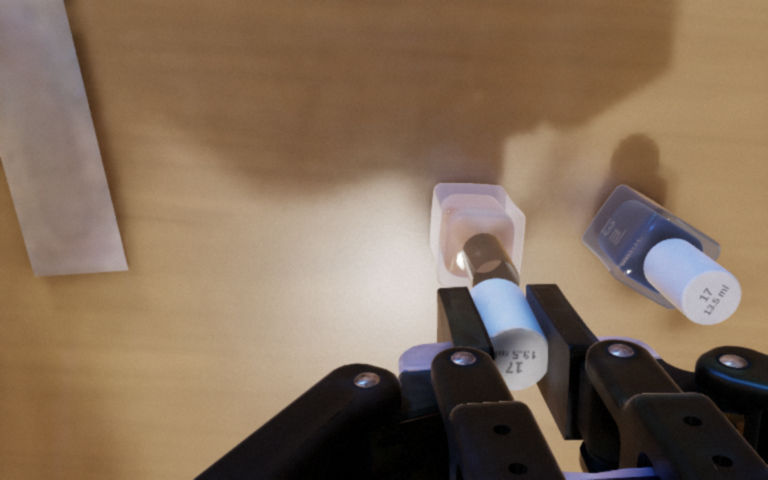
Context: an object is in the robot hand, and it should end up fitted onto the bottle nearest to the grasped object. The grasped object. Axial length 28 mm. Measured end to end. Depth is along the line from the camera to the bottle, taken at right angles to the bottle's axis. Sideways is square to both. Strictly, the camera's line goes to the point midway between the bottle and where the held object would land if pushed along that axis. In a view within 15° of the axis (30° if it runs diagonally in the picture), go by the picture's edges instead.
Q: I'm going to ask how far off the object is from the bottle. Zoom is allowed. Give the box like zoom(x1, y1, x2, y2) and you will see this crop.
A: zoom(400, 230, 550, 380)
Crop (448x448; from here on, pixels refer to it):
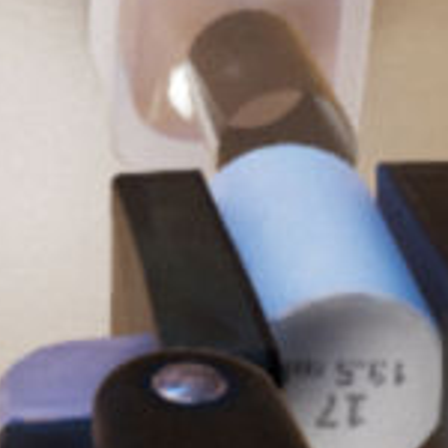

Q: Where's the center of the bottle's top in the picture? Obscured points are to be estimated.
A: [287, 156]

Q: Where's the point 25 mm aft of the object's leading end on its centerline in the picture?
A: [337, 371]

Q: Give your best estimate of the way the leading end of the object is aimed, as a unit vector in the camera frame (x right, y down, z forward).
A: [-0.01, -0.32, 0.95]

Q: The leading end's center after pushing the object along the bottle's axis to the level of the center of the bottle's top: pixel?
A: [267, 195]
